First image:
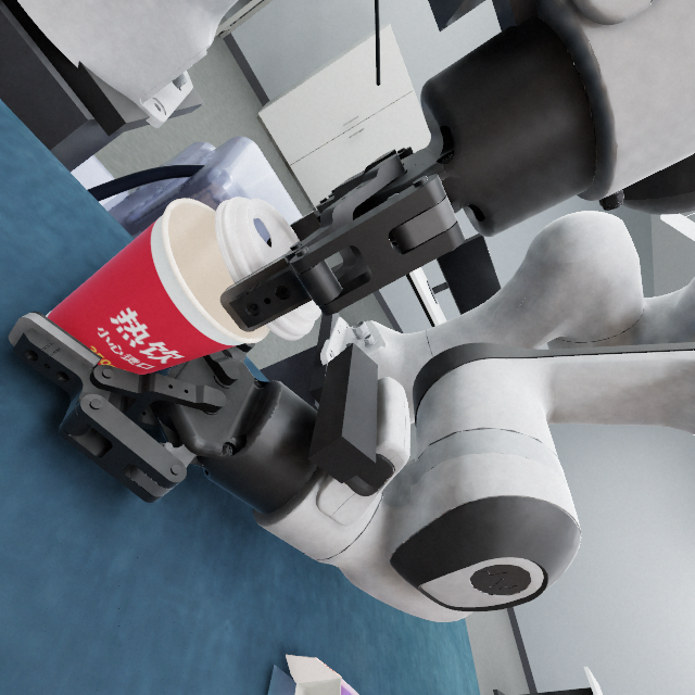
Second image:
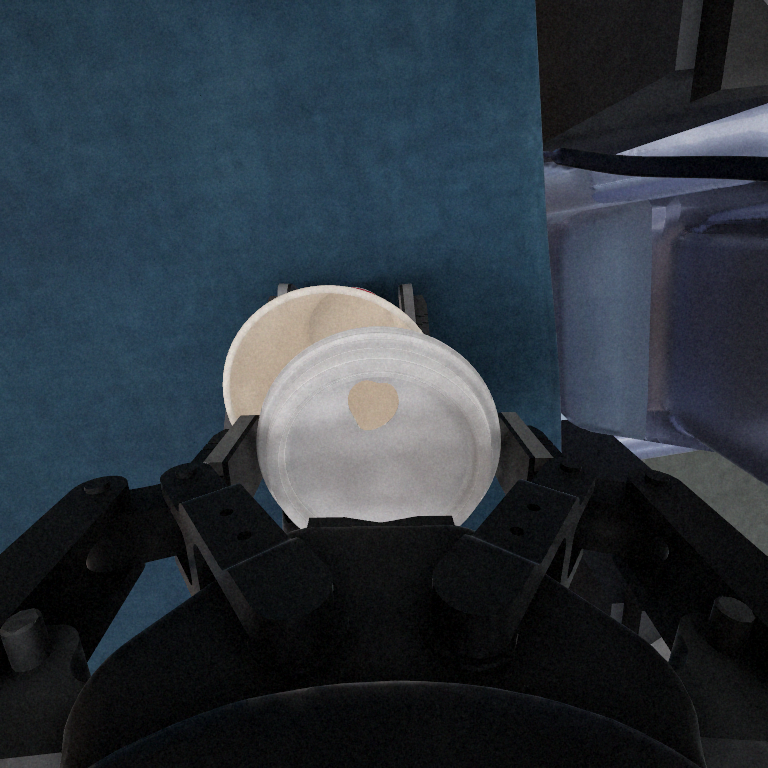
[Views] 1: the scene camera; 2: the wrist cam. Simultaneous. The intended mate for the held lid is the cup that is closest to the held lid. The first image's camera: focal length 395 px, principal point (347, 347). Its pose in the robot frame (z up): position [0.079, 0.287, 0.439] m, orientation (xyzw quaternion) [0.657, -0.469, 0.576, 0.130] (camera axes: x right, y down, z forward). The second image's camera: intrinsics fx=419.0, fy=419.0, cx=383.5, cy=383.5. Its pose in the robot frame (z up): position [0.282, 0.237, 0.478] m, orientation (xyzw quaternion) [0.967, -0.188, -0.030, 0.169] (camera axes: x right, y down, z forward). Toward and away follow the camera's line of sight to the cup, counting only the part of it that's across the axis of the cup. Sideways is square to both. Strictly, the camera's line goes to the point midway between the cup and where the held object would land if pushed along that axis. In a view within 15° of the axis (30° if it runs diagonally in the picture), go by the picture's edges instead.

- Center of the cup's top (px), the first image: (227, 270)
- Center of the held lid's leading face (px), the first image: (267, 271)
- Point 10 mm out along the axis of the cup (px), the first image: (242, 262)
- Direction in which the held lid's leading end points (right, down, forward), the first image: [-0.88, 0.37, 0.29]
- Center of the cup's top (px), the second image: (332, 397)
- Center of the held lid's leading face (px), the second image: (379, 444)
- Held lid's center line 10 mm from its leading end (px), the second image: (379, 459)
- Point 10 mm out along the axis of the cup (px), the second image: (329, 408)
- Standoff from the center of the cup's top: 11.1 mm
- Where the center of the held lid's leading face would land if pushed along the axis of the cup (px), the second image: (379, 430)
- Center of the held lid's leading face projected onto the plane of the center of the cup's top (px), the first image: (251, 279)
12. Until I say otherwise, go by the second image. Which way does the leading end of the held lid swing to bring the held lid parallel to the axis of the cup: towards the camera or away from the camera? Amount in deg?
0 degrees
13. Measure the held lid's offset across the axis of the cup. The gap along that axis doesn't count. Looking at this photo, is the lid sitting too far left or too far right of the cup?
It's sitting too far right.
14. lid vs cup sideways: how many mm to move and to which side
18.5 mm, left
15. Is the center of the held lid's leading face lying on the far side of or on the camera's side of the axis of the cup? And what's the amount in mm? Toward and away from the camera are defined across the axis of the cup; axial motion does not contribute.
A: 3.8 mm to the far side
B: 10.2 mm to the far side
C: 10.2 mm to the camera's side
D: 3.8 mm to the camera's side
B
